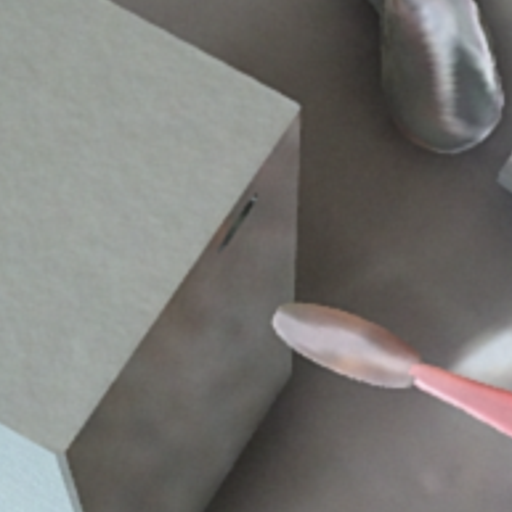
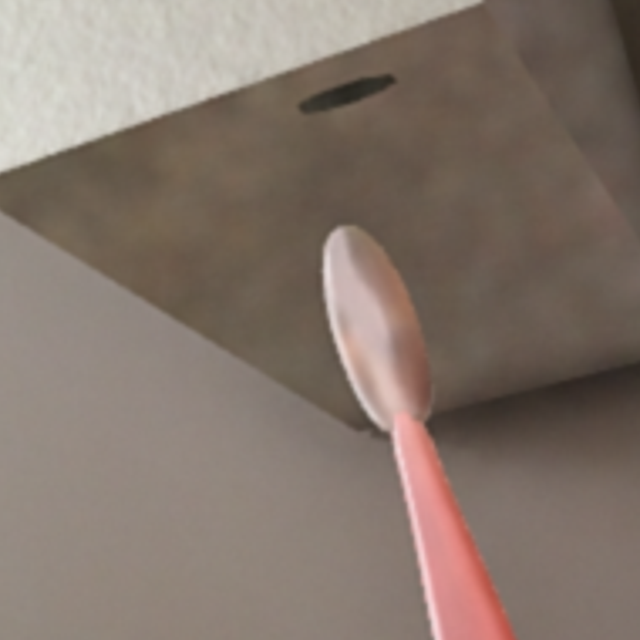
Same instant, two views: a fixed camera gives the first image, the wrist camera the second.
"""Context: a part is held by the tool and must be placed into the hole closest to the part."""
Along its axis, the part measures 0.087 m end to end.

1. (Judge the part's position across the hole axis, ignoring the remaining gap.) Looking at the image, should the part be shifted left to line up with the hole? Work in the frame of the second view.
No

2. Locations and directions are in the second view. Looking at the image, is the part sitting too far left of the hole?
Yes

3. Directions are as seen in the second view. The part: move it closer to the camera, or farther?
Closer

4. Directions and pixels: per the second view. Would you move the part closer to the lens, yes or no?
Yes

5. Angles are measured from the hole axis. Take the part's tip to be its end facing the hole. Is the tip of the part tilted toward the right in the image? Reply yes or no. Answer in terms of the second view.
no
